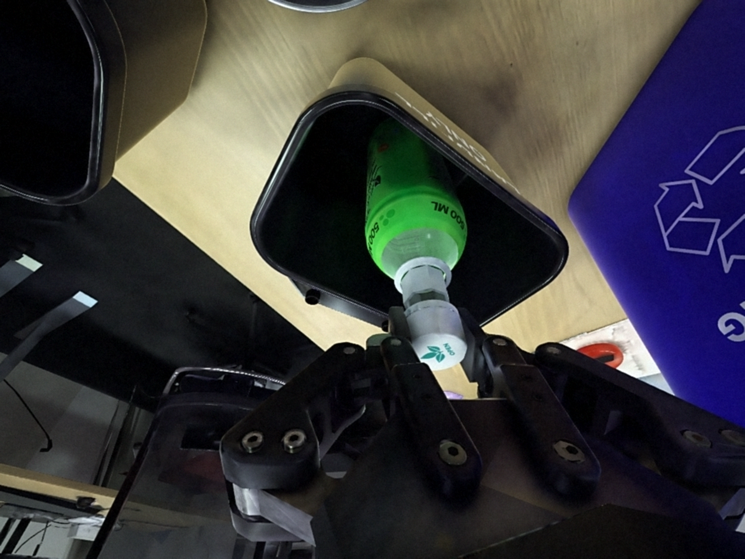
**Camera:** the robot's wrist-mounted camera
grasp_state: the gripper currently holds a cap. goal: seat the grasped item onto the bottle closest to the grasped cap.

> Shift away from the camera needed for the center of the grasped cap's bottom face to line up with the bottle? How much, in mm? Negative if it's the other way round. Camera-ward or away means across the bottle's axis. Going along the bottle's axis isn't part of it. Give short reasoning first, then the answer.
Leading end at (429, 319), bottle at (426, 304)
Gap along the axis ≈ 7.7 mm
Pushed straight on, it lands at (427, 308)
Its miss has a component of 3.6 px away from the camera
Scale that way ≈ 1.25 px/mm
Offset = 3.6 / 1.25 = 2.9 mm
So: -2.9
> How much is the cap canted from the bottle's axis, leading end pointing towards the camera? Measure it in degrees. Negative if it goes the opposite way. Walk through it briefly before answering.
If it were straight, the cap would be seen about 52° from end-on
It's seen about 50° from end-on
Its rear end leans 52 - 50 = 2° towards the camera, so its leading end points away from the camera
So: -2
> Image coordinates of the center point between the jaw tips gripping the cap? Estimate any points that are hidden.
(426, 323)
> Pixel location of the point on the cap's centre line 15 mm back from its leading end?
(433, 343)
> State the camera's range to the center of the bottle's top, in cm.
16.7 cm
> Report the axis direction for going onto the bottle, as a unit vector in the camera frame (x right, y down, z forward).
[0.00, -0.69, 0.72]
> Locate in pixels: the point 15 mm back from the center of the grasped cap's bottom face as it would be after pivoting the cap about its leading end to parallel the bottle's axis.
(433, 344)
